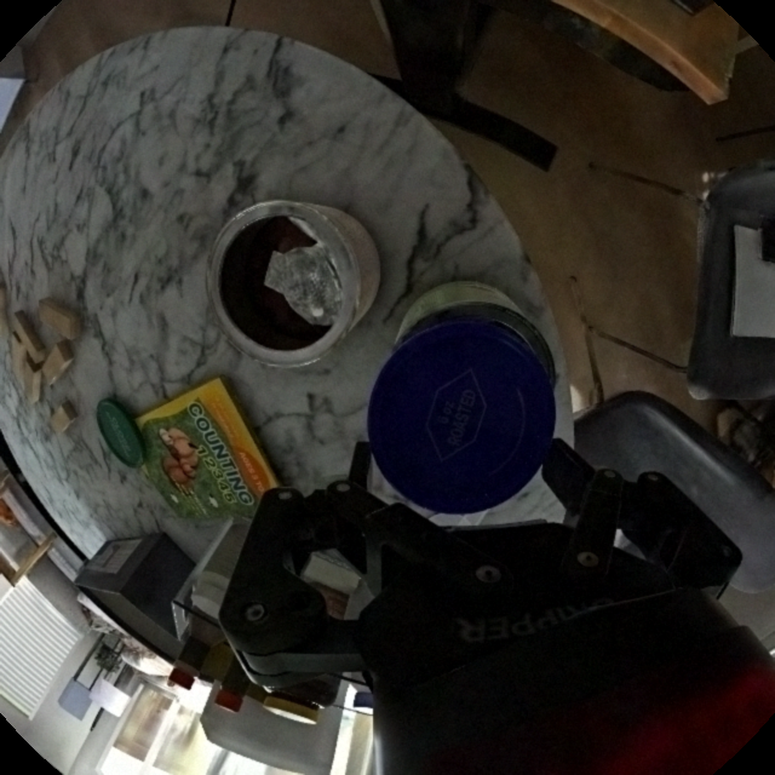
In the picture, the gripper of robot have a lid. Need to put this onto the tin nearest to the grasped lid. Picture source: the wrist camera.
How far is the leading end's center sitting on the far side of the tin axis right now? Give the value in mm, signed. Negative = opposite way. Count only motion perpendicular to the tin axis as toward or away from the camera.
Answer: 6.5

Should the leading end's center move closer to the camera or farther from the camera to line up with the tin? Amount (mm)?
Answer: 6.5 mm closer

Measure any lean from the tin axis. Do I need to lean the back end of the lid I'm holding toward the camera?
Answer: No.

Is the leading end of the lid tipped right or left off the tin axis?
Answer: left
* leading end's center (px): (464, 420)
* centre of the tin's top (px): (471, 388)
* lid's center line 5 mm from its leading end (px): (467, 421)
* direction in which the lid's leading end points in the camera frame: [-0.04, -0.07, 1.00]
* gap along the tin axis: 18.0 mm
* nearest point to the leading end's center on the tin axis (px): (474, 405)
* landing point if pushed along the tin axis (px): (463, 401)
